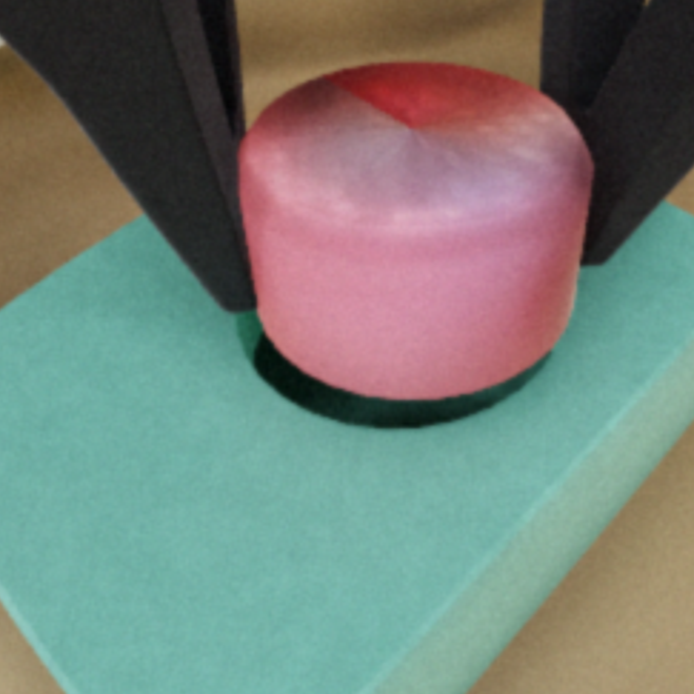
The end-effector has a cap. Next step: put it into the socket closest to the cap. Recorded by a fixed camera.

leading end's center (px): (414, 279)
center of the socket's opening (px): (398, 291)
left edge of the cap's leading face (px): (254, 286)
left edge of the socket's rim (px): (232, 300)
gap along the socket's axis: 1 mm
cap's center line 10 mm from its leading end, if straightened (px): (413, 199)
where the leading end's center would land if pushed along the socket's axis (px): (414, 288)

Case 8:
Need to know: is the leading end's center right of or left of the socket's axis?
right

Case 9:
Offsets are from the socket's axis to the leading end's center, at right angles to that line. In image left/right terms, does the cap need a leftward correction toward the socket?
Yes

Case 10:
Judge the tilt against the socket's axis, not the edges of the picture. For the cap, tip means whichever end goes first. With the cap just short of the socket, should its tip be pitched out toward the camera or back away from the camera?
Back away from the camera

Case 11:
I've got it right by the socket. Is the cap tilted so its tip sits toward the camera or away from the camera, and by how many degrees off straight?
Tip toward the camera, 4°

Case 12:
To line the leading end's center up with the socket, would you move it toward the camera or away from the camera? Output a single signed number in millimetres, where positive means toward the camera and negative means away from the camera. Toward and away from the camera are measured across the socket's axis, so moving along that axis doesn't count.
0
